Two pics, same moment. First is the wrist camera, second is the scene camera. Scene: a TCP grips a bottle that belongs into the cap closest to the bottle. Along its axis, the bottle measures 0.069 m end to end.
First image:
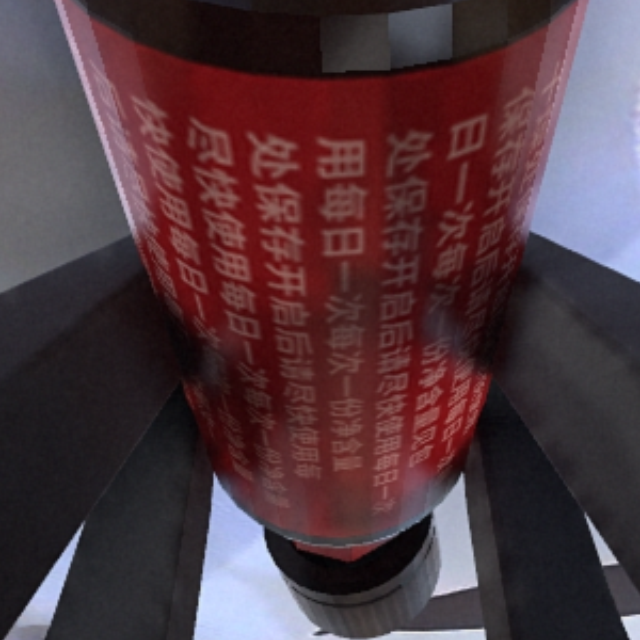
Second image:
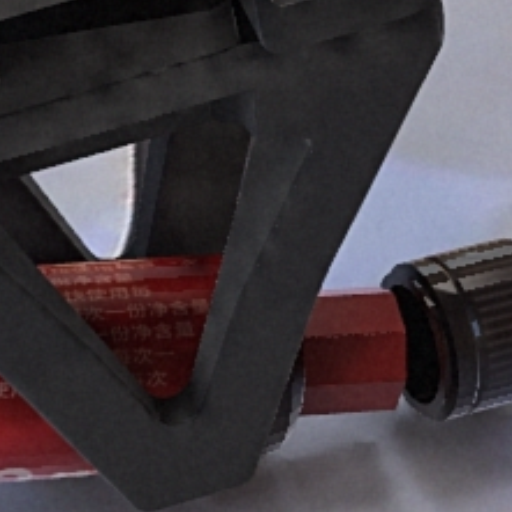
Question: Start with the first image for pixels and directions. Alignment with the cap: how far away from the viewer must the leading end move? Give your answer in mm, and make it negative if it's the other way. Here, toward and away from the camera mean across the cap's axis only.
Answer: 0
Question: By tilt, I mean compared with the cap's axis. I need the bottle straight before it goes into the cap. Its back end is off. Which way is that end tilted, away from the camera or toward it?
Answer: Toward the camera.
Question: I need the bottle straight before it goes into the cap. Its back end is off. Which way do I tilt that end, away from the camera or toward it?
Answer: Away from the camera.
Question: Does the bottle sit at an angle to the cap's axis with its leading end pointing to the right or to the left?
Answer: left
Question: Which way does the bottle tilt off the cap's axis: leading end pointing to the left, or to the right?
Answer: left
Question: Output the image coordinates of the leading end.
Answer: x=342, y=493
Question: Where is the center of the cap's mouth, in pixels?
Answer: x=345, y=505
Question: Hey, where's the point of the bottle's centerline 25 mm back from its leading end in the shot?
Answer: x=339, y=375
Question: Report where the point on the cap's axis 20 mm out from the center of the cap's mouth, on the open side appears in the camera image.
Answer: x=312, y=405
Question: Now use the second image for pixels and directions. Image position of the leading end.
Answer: x=386, y=347
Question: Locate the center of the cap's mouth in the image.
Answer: x=411, y=344
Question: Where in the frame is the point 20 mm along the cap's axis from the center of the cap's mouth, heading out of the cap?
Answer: x=261, y=383
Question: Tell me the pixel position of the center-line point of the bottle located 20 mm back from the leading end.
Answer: x=228, y=359
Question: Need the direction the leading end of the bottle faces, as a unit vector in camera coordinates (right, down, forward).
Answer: [0.97, -0.06, 0.24]
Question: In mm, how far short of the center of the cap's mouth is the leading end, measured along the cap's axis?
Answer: 3 mm
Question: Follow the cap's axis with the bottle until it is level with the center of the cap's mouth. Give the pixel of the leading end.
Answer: x=410, y=341
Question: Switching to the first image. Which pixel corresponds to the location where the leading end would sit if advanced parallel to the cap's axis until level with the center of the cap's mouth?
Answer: x=347, y=507
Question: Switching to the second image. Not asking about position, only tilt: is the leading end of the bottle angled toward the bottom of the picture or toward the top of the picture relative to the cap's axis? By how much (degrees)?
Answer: 10 deg down
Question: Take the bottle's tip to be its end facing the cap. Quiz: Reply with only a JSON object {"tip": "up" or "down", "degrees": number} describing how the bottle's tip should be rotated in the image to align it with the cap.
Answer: {"tip": "up", "degrees": 10}
